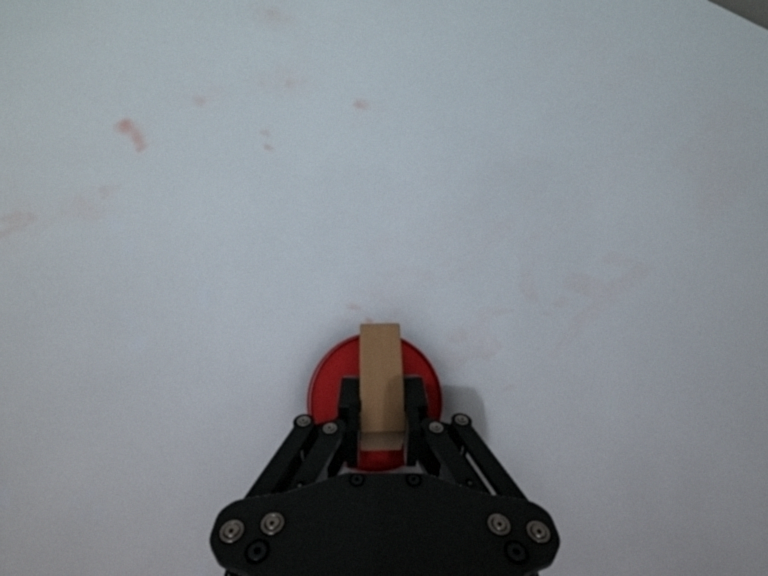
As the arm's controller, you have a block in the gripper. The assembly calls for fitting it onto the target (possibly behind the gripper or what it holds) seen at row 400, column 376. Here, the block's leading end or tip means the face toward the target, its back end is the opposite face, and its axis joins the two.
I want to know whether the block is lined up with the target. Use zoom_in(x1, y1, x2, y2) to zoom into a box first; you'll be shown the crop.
zoom_in(230, 250, 500, 520)
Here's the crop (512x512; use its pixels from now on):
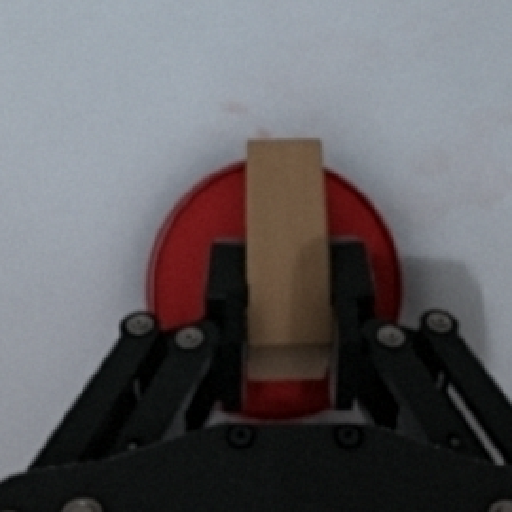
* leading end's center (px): (283, 281)
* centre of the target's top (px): (278, 284)
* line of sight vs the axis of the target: 6.2°
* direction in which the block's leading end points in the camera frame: [-0.03, 0.55, 0.83]
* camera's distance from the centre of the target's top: 20.7 cm
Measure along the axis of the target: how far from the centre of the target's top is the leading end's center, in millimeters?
Hard to tell when looking along the axis: about 1 to 23 mm. A look from the side would settle it.
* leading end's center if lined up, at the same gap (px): (282, 284)
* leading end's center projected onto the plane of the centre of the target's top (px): (279, 281)
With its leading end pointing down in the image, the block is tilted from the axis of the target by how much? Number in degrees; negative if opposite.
18.5
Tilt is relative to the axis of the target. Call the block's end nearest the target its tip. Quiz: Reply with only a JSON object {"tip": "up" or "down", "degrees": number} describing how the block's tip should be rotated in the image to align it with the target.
{"tip": "up", "degrees": 18.5}
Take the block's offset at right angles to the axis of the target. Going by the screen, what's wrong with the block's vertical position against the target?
It's high
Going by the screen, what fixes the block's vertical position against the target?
Bring it lower
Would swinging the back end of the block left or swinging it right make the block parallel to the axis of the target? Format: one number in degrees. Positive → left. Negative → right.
-4.9
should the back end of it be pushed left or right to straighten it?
right
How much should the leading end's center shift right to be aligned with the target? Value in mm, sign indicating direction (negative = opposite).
-0.2
